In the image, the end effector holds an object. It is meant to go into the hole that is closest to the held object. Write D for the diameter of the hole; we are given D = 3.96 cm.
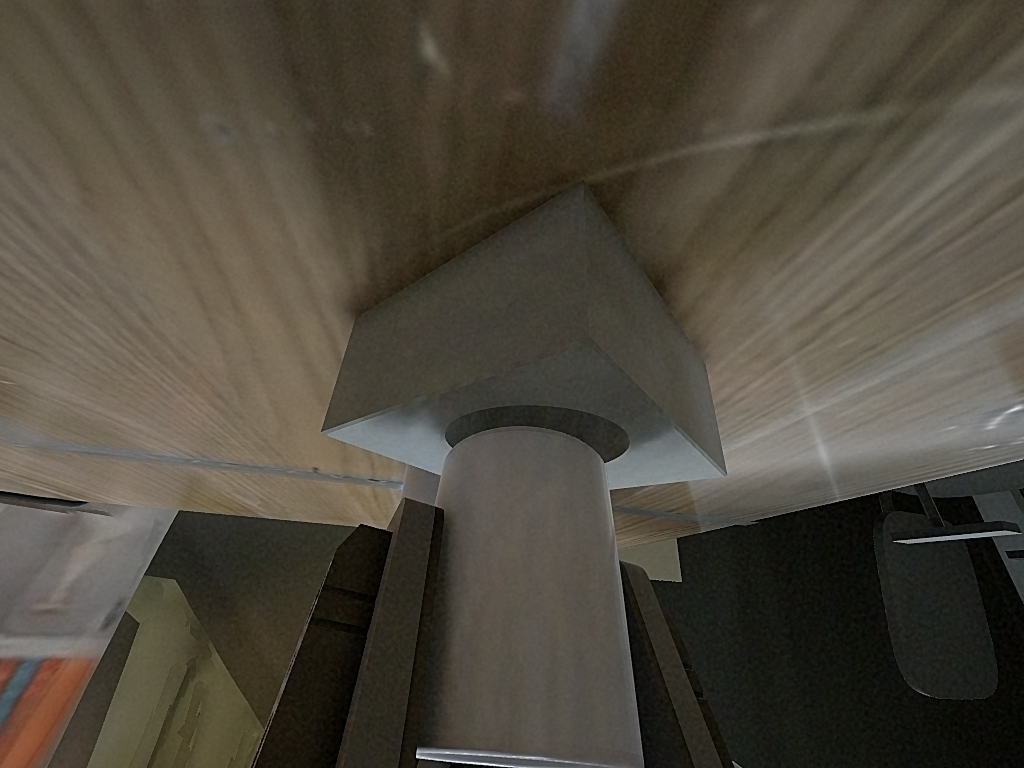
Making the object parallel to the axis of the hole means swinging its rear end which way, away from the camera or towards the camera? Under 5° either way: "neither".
Away

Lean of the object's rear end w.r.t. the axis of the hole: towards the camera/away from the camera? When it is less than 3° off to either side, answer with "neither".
Towards

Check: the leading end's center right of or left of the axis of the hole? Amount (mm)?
2.2 mm left

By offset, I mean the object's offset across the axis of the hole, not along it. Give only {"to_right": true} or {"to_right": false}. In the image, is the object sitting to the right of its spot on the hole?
{"to_right": false}

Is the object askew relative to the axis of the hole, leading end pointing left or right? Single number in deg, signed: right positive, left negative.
-1

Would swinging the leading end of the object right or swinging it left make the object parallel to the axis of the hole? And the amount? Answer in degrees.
1° right
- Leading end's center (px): [524, 476]
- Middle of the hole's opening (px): [535, 444]
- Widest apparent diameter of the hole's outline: 185 px
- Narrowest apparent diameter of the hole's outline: 65 px
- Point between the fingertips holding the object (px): [509, 591]
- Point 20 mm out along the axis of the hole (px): [532, 542]
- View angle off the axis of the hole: 70°
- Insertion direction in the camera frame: [0.06, -0.88, 0.48]
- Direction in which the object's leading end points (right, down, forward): [0.06, -0.71, 0.70]
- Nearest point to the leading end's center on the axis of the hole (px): [534, 477]
